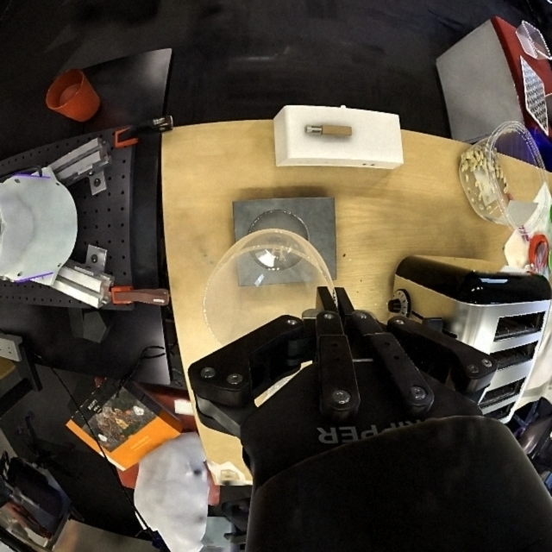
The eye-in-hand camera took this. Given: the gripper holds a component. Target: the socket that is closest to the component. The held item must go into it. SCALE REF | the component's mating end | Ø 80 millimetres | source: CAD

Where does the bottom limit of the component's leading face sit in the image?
(278, 270)
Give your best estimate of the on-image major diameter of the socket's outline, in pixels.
61
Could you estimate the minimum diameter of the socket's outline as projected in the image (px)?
60
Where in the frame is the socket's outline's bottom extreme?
(277, 270)
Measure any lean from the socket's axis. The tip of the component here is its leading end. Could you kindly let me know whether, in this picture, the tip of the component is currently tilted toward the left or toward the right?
The tip is tilted toward the right.
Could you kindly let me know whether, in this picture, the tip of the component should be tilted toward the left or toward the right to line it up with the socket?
The tip should be tilted toward the left.
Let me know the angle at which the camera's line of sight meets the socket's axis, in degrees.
6
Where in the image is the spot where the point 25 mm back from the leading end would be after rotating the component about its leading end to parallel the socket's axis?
(280, 242)
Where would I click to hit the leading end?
(278, 240)
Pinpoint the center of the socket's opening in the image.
(277, 240)
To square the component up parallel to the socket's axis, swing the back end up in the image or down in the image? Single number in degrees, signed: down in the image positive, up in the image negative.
-7
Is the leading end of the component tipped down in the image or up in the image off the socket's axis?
up
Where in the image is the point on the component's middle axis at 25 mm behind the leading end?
(278, 244)
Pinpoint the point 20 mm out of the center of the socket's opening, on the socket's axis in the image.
(279, 241)
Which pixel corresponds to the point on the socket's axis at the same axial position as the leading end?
(278, 241)
